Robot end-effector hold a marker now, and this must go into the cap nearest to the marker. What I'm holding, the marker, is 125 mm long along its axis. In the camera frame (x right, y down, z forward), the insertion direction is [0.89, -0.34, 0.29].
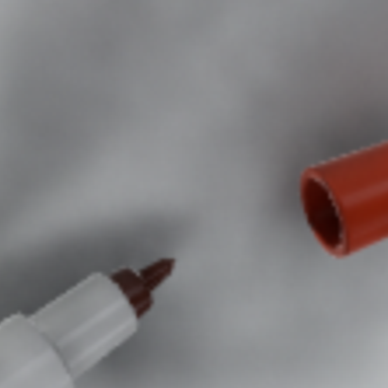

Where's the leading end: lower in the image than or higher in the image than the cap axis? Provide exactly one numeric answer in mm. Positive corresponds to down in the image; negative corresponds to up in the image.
-1.7
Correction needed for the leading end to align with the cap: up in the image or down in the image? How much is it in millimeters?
1.7 mm down
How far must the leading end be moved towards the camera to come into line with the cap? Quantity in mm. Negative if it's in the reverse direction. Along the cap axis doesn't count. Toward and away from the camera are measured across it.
-0.6
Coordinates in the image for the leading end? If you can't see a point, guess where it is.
(175, 259)
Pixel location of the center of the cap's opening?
(322, 213)
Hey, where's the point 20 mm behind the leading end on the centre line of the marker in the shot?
(76, 330)
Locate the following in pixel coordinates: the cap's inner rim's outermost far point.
(310, 218)
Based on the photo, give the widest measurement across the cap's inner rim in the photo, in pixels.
71
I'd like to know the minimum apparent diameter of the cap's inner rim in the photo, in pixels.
27
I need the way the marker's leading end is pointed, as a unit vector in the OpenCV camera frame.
[0.74, -0.54, 0.40]
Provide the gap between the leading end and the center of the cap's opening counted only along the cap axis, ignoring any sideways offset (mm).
26.6
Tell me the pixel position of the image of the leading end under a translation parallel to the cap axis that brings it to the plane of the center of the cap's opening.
(319, 203)
